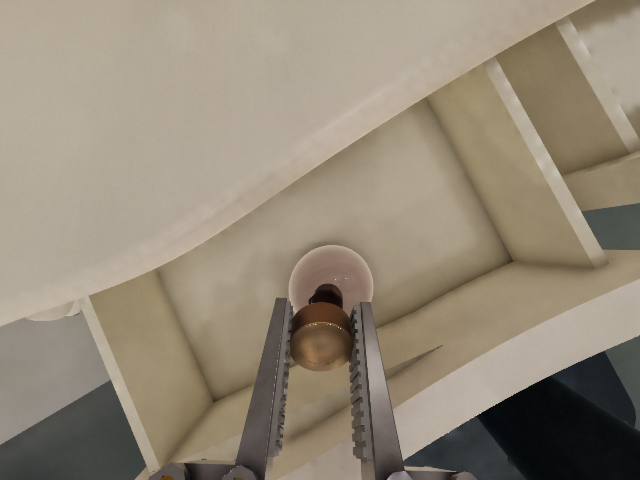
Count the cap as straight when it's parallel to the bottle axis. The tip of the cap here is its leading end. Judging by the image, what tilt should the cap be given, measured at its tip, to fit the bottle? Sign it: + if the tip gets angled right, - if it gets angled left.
5°
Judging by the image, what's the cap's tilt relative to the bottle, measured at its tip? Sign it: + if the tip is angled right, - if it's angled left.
-5°
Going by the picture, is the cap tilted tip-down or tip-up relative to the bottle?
tip-up
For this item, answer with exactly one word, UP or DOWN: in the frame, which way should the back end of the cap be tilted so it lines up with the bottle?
UP
